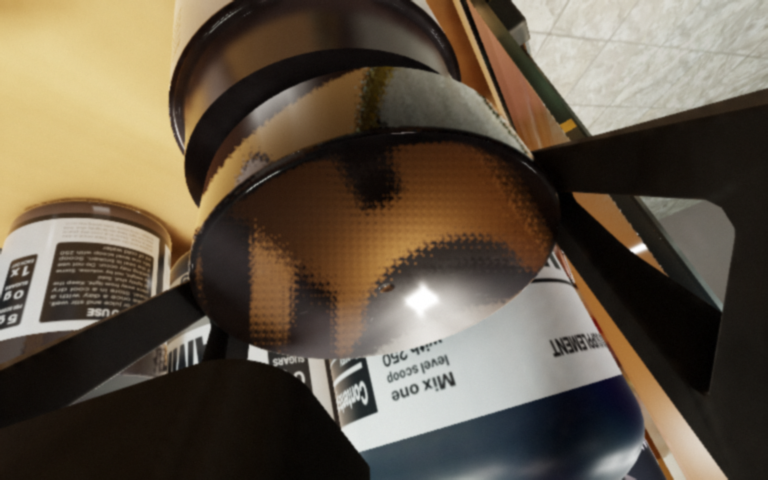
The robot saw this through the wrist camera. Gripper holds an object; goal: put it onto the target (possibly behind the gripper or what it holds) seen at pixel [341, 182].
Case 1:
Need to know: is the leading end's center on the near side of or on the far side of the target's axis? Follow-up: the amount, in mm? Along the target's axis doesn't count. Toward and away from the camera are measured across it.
far side, 6.6 mm

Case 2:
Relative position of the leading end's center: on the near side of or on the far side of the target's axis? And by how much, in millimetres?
far side, 6.6 mm

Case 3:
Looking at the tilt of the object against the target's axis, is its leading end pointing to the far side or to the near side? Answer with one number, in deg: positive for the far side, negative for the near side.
10.2

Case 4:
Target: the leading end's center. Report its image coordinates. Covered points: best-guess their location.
(371, 220)

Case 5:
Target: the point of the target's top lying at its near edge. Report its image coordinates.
(301, 52)

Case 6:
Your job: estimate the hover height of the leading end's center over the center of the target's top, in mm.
11.9 mm

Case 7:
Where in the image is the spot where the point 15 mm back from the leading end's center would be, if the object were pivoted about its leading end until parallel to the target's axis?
(384, 263)

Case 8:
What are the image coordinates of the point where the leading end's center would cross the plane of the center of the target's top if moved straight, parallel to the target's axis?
(363, 190)
